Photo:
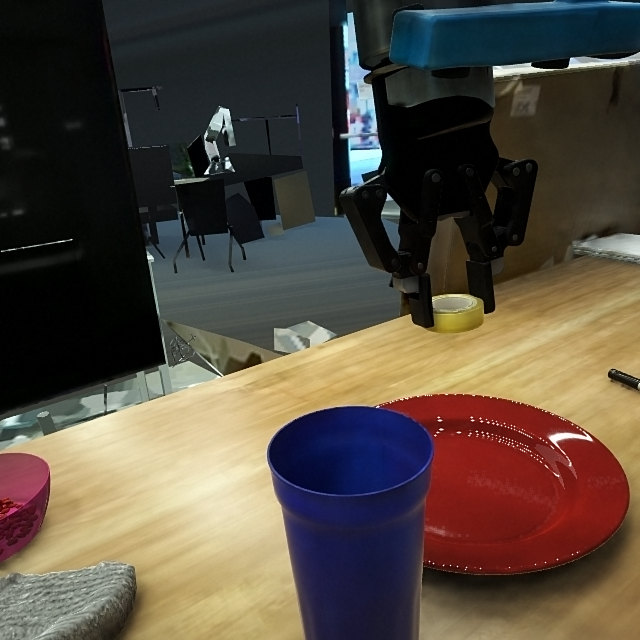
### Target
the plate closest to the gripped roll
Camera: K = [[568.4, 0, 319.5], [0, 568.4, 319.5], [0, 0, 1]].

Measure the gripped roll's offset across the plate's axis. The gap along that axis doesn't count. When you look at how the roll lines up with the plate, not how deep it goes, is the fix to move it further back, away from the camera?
Yes
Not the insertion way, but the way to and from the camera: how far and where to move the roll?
45.1 mm farther from the camera
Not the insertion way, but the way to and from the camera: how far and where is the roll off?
45.1 mm too close to the camera
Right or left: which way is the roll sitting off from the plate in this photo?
left
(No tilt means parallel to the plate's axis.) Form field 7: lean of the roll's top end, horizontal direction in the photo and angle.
Left, 3°
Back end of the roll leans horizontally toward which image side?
Left
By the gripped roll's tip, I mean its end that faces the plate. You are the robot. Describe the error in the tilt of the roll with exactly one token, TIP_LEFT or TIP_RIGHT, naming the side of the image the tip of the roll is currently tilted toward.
TIP_RIGHT
